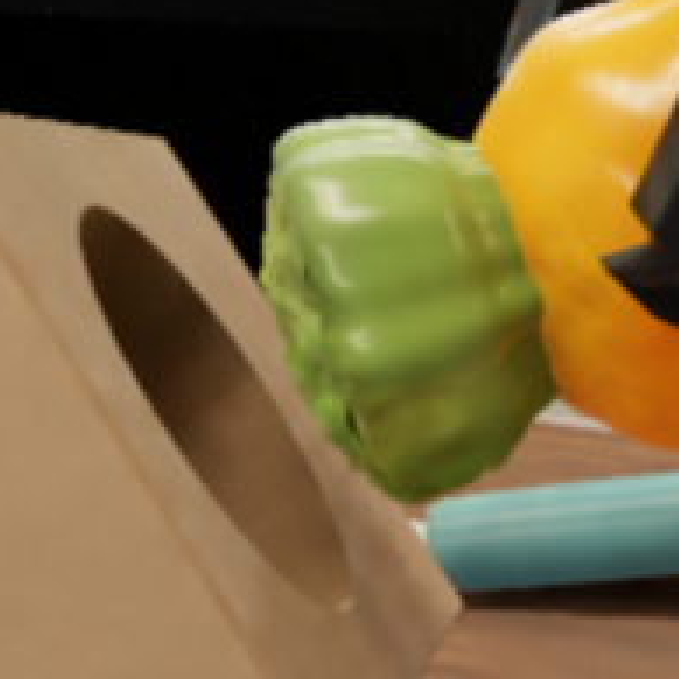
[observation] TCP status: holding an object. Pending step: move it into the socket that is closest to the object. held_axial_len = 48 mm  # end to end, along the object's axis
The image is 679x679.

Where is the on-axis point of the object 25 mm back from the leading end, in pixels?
(574, 251)

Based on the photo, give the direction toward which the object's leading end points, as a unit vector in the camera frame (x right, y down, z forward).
[-0.96, 0.27, 0.11]

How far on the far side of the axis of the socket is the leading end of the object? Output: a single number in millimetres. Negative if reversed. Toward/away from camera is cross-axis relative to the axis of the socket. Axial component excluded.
4.1

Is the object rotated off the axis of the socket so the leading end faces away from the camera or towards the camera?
Towards

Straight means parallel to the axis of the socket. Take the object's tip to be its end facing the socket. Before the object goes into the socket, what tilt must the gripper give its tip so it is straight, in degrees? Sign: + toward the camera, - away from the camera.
-9°

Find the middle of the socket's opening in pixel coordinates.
(219, 403)

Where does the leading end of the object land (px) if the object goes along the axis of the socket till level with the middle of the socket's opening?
(213, 373)

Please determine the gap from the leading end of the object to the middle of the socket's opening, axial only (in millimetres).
6.2 mm
